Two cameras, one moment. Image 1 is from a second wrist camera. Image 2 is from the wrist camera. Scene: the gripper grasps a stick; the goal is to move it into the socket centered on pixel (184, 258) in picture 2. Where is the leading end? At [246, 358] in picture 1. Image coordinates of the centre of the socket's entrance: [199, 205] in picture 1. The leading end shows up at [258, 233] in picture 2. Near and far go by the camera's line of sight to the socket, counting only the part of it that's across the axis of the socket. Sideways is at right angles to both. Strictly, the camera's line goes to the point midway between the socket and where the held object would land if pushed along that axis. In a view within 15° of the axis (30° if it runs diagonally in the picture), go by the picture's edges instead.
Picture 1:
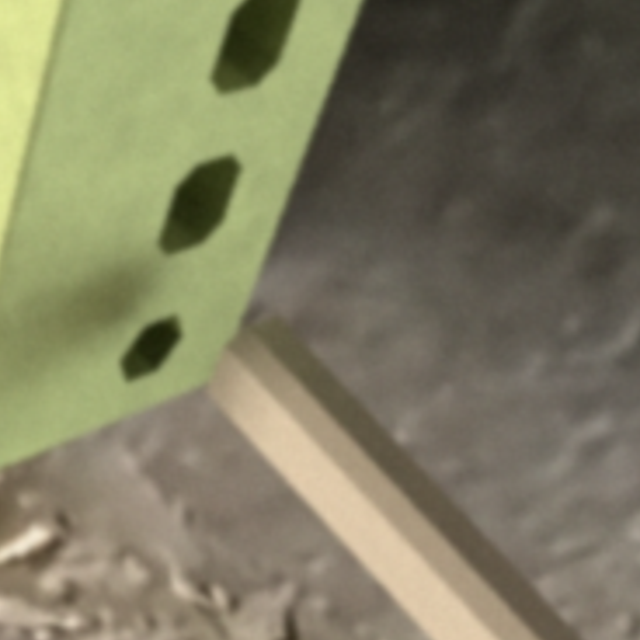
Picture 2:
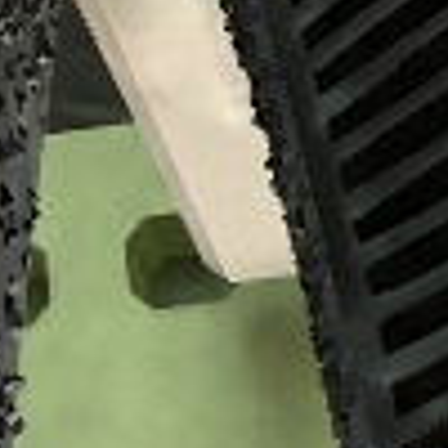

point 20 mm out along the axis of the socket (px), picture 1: [337, 330]
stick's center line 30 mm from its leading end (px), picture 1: [437, 565]
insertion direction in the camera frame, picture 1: [-0.71, -0.68, 0.21]
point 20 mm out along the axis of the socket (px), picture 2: [153, 197]
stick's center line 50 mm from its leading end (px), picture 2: [203, 89]
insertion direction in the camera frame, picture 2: [0.08, 0.35, 0.93]
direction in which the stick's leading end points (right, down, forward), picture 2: [0.05, 0.28, 0.96]
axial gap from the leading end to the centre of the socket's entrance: 13.1 mm
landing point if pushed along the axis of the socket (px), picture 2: [273, 272]
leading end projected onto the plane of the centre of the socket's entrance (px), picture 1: [159, 278]

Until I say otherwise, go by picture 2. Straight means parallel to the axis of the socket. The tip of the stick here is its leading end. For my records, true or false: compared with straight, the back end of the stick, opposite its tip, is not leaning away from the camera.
True

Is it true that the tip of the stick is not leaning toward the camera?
Yes

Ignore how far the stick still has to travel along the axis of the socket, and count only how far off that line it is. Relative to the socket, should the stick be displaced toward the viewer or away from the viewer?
Away from the viewer

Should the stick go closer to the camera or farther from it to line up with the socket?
Farther
